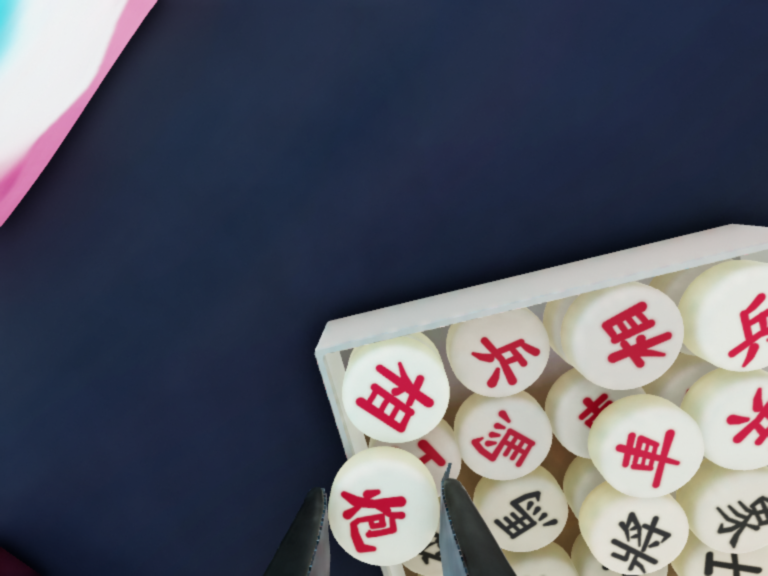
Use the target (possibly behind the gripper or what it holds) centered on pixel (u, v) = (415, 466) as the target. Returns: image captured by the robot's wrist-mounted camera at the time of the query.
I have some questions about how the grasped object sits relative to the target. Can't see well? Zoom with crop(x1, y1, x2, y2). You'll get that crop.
crop(280, 326, 530, 576)
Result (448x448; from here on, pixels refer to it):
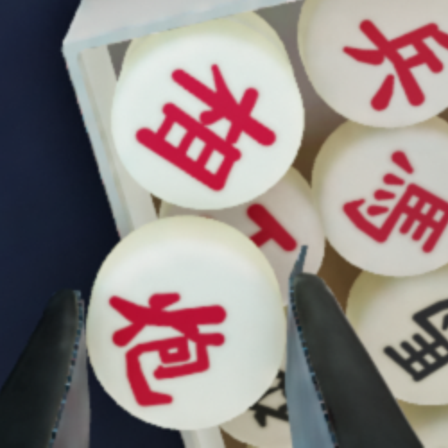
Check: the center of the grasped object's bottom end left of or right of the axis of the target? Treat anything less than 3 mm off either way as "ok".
Left
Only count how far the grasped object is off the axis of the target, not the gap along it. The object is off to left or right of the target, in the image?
Left
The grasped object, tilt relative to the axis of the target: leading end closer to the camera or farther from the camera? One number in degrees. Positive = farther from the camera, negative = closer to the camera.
8
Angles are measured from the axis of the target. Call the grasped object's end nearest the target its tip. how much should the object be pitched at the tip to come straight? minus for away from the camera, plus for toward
+8°
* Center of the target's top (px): (242, 250)
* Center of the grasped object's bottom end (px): (186, 300)
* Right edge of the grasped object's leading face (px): (278, 295)
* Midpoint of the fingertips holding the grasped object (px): (187, 312)
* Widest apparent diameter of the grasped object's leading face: 186 px
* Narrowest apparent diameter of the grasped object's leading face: 175 px
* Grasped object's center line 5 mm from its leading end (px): (186, 322)
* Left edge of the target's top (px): (158, 255)
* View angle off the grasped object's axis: 32°
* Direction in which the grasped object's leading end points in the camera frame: [0.00, -0.09, 1.00]
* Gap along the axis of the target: 10.3 mm
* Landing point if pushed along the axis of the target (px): (186, 252)
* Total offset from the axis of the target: 8.7 mm
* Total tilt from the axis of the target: 8°
